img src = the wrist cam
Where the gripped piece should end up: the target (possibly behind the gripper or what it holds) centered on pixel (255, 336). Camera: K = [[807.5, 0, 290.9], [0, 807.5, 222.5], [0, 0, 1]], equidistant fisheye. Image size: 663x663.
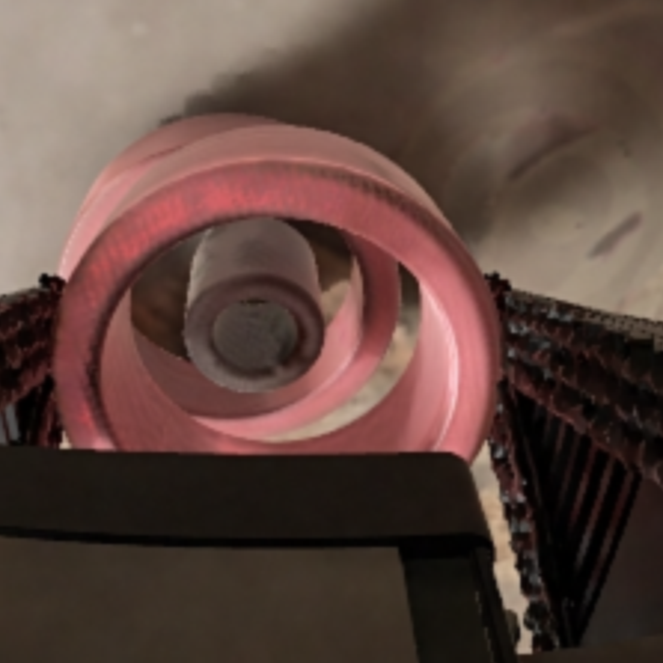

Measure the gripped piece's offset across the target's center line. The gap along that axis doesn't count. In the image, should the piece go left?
Yes
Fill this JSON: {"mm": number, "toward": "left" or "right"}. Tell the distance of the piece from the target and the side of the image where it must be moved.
{"mm": 4.1, "toward": "left"}
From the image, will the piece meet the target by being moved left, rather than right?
Yes
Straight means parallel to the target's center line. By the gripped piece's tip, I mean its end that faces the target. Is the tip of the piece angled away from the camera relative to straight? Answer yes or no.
yes
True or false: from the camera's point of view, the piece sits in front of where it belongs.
True
